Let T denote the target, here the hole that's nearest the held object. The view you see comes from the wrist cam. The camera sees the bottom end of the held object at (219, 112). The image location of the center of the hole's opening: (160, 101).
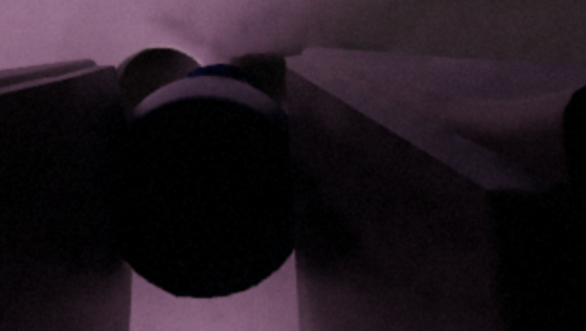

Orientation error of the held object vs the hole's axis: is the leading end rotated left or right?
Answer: Right

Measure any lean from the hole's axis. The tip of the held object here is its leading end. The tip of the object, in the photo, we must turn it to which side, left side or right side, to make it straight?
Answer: left

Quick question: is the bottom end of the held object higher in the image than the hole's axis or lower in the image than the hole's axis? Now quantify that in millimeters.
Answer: 0.7 mm lower

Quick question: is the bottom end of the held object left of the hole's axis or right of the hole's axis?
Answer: Right

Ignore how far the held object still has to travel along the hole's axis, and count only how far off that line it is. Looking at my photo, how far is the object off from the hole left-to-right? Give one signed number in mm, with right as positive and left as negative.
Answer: +4.7 mm

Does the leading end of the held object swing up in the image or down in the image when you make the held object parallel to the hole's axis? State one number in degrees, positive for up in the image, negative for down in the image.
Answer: -7

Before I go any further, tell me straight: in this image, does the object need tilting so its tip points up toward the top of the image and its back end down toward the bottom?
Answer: No
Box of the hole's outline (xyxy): [107, 47, 214, 154]
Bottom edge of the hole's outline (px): (161, 155)
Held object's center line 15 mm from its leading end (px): (211, 153)
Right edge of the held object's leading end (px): (270, 113)
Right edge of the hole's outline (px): (215, 101)
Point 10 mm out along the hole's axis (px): (156, 109)
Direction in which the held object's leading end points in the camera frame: [0.05, -0.17, 0.98]

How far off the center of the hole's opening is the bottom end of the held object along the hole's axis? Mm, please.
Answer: Can't tell exactly from nearly end-on: roughly 0 to 11 mm. A side view would help.
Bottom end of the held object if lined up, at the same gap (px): (159, 104)
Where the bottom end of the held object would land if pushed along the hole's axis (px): (219, 109)
